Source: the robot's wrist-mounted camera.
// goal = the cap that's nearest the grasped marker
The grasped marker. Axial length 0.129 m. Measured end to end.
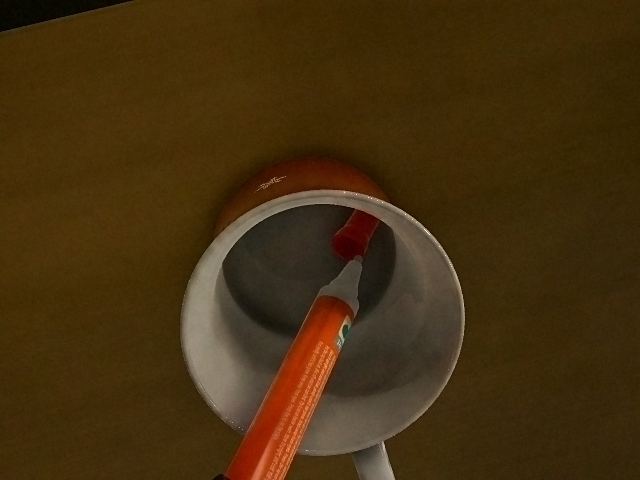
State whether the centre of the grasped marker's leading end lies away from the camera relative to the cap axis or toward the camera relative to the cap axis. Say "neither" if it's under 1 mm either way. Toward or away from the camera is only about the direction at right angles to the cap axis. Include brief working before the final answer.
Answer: Leading end at (359, 257), cap at (347, 247)
Gap along the axis ≈ 4.4 mm
Pushed straight in, it lands at (363, 250)
Its miss has a component of 5.7 px toward the camera
Scale that way ≈ 1.57 px/mm
Offset = 5.7 / 1.57 = 3.6 mm
Answer: toward
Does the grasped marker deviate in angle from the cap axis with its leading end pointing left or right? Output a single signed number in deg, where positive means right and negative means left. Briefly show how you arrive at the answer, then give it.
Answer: Leading end at (359, 257)
50 mm back along its center line: (314, 351)
If it were straight, that would be at (306, 347)
The difference has a component of 9.0 px right
At about 2.82 px/mm, that's 9.0 / 2.82 = 3.2 mm
Its tail end leans asin(3.2 / 50) = 4° that way, so its leading end points left
Answer: -4
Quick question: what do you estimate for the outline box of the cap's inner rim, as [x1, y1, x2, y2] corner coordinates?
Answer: [334, 236, 361, 259]
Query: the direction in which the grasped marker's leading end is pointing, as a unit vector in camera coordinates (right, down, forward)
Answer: [0.37, -0.64, 0.67]
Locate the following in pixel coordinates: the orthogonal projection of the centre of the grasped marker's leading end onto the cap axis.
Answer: (343, 254)
